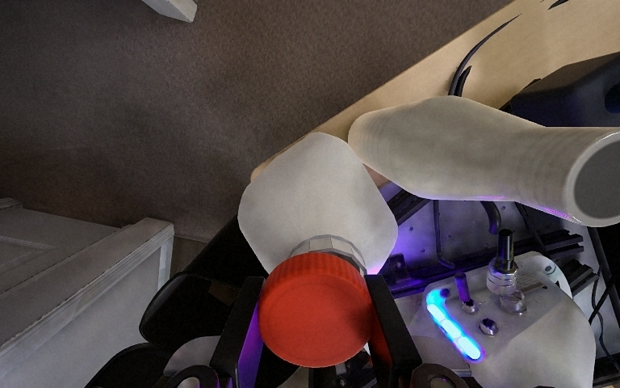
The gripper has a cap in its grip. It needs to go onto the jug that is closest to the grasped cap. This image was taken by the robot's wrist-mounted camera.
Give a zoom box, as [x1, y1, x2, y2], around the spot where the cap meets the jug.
[180, 208, 360, 388]
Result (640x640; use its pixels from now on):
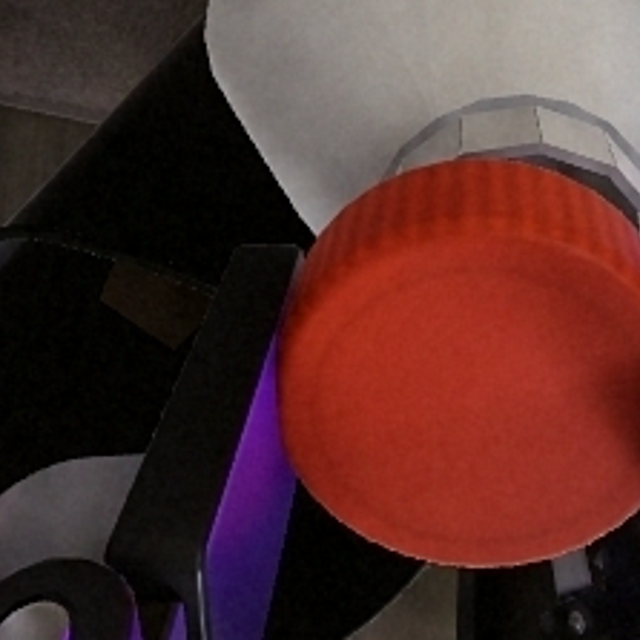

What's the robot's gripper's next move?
Move the cap 0.0052 m right. Then push it straight on.
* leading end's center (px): (479, 317)
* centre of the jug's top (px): (523, 278)
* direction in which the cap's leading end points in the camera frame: [0.01, -0.27, 0.96]

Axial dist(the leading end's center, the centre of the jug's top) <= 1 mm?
no
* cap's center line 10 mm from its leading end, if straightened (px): (483, 388)
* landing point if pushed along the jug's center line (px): (478, 283)
